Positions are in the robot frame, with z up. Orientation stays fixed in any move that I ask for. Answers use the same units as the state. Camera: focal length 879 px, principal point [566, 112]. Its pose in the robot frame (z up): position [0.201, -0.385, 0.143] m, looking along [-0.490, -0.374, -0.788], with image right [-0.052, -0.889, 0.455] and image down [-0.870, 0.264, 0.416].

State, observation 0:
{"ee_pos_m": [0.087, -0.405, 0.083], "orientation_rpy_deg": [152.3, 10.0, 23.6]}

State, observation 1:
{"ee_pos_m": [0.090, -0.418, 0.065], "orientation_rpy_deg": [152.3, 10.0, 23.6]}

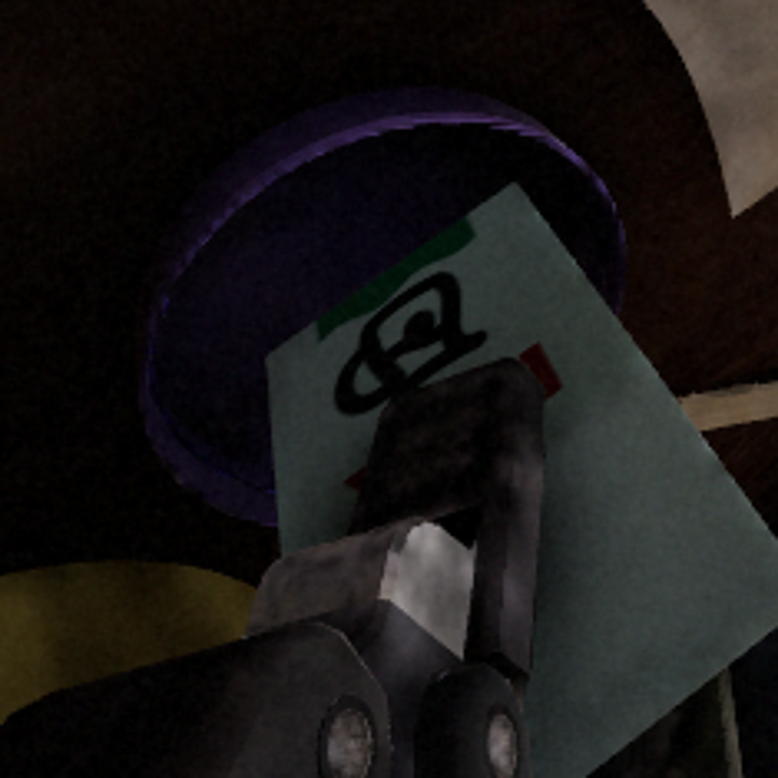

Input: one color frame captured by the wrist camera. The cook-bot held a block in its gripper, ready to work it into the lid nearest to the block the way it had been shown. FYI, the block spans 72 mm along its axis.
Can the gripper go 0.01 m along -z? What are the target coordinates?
[0.090, -0.418, 0.055]
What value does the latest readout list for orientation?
[152.3, 10.0, 23.6]
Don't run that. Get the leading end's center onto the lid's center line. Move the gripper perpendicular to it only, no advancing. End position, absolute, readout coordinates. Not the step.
[0.089, -0.411, 0.065]
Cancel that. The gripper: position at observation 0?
[0.087, -0.405, 0.083]
